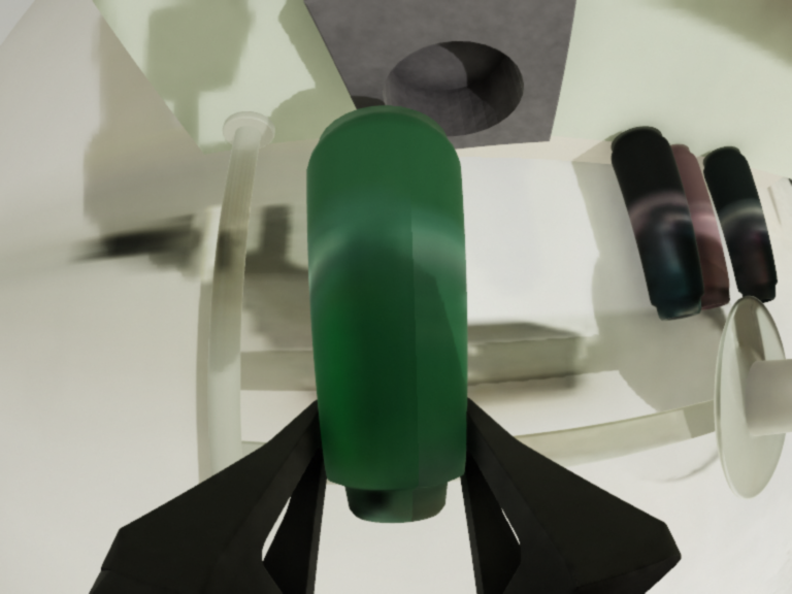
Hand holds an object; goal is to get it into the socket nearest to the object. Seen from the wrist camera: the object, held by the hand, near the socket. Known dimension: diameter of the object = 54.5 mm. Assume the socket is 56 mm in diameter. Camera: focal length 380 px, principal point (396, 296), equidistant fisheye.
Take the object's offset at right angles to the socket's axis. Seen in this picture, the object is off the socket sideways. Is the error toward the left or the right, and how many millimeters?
Toward the left, 29.1 mm

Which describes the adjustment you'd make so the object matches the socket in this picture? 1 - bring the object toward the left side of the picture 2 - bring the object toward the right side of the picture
2

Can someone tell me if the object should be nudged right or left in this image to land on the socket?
It should be nudged right.

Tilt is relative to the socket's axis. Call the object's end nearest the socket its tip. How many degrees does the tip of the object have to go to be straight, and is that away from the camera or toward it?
5°, toward the camera

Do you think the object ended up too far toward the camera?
No
